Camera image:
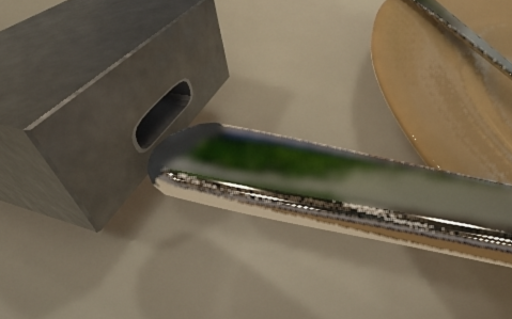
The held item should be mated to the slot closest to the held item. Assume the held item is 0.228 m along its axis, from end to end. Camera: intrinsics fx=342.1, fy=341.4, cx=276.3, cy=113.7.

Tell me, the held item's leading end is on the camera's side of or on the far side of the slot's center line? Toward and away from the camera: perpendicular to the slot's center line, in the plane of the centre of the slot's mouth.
Camera's side
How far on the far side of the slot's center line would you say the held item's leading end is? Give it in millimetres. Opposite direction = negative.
-9.3
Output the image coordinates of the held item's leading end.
[163, 148]
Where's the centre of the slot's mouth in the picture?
[165, 111]
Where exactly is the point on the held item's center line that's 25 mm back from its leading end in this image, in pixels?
[283, 174]
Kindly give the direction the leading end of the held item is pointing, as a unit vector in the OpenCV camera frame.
[-0.93, -0.15, 0.33]
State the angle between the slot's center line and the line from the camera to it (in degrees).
53.6
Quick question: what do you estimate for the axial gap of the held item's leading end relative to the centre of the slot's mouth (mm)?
8.1
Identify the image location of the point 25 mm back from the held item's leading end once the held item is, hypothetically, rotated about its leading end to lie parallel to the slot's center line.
[283, 173]
